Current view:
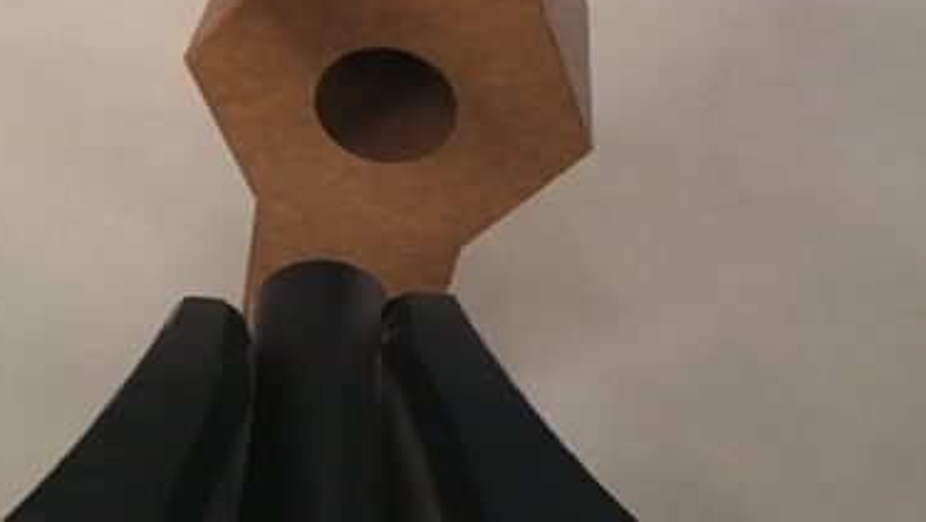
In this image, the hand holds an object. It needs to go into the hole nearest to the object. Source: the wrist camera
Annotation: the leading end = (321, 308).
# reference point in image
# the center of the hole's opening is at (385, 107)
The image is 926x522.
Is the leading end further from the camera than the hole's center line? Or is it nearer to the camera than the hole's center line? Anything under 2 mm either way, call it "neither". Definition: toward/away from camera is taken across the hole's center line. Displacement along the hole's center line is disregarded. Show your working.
Leading end at (321, 308), hole at (385, 107)
Gap along the axis ≈ 23.9 mm
Pushed straight in, it lands at (354, 160)
Its miss has a component of 58.6 px further from the camera
Scale that way ≈ 6.63 px/mm
Offset = 58.6 / 6.63 = 8.8 mm
Final answer: Further
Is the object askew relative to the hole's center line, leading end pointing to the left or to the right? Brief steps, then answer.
Leading end at (321, 308)
20 mm back along its center line: (318, 478)
If it were straight, that would be at (284, 474)
The difference has a component of 33.5 px to the right
At about 11.23 px/mm, that's 33.5 / 11.23 = 3.0 mm
Its rear end leans asin(3.0 / 20) = 9° that way, so its leading end points to the left
Final answer: Left
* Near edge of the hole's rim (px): (397, 49)
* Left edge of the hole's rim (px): (314, 91)
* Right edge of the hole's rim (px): (456, 122)
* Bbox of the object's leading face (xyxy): [251, 257, 391, 356]
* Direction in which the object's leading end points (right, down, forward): [0.01, -0.53, 0.85]
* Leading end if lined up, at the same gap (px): (356, 252)
